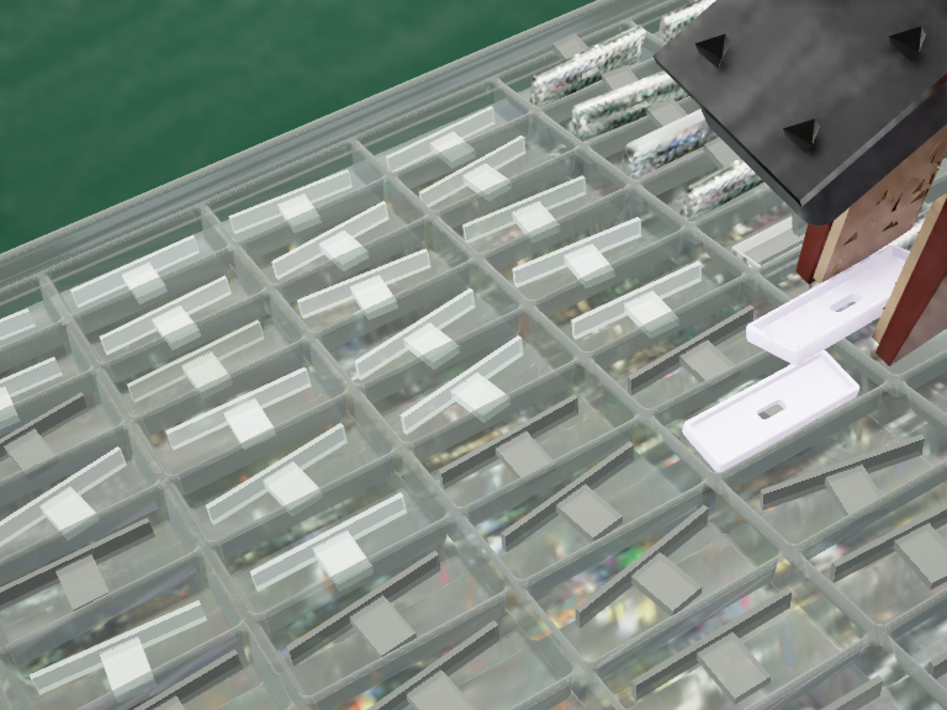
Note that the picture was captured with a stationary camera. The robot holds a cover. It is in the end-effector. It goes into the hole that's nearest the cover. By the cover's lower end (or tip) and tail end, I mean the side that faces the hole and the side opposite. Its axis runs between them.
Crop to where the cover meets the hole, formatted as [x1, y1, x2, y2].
[517, 160, 947, 590]
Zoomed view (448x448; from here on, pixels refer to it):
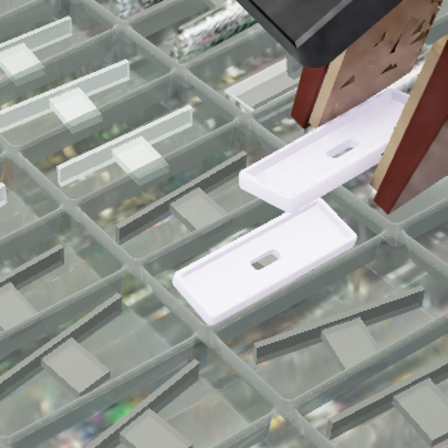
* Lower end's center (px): (343, 156)

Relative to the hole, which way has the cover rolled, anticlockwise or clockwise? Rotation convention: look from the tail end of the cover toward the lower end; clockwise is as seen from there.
Anticlockwise

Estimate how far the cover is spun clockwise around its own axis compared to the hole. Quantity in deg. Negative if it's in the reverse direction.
-7.2
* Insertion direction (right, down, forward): [0.16, 0.76, 0.63]
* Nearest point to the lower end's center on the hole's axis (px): (340, 155)
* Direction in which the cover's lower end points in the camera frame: [0.15, 0.83, 0.54]

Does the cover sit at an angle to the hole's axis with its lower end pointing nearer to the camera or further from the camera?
Nearer

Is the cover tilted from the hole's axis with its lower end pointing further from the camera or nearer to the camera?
Nearer

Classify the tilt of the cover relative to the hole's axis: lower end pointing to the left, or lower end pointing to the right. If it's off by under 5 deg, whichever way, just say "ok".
ok
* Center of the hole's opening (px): (342, 313)
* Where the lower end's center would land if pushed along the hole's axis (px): (344, 314)
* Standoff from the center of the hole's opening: 36.5 mm
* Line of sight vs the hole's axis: 45.2 deg
